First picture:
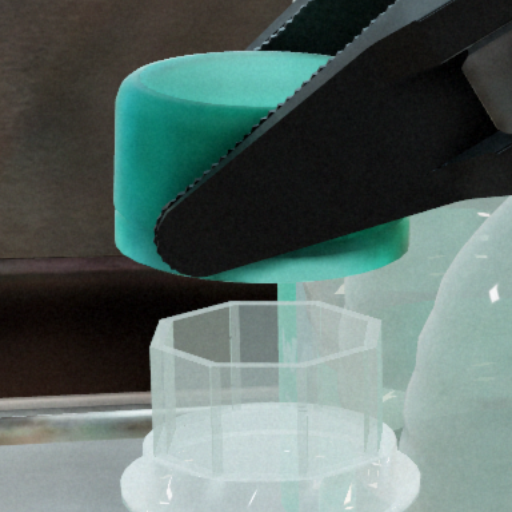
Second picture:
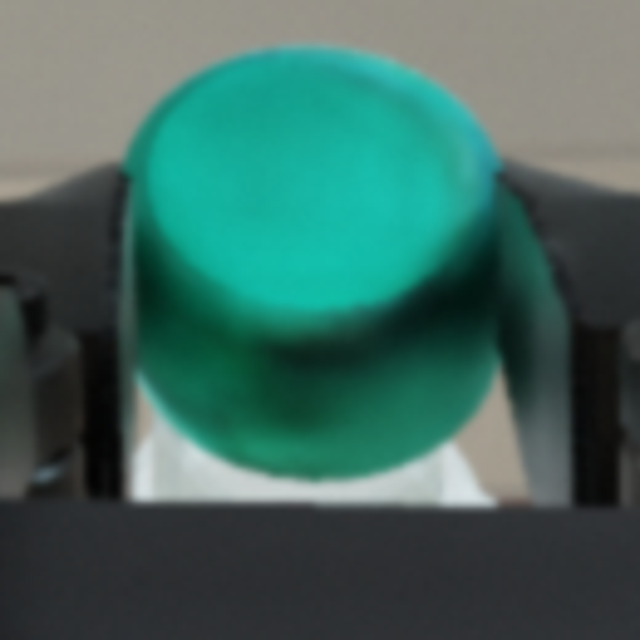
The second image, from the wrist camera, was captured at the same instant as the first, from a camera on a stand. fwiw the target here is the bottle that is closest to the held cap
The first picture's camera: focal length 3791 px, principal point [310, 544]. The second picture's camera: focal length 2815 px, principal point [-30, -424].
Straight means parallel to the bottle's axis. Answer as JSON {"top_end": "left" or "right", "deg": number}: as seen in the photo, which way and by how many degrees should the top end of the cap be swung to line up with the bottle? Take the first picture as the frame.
{"top_end": "left", "deg": 2}
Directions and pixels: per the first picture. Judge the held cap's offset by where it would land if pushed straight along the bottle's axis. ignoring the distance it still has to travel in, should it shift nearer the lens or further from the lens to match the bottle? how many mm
nearer the lens, 0.9 mm
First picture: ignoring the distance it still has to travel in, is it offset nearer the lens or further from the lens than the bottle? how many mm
further from the lens, 0.9 mm
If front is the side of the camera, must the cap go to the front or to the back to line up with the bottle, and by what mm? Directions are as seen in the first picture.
To the front, 0.9 mm.
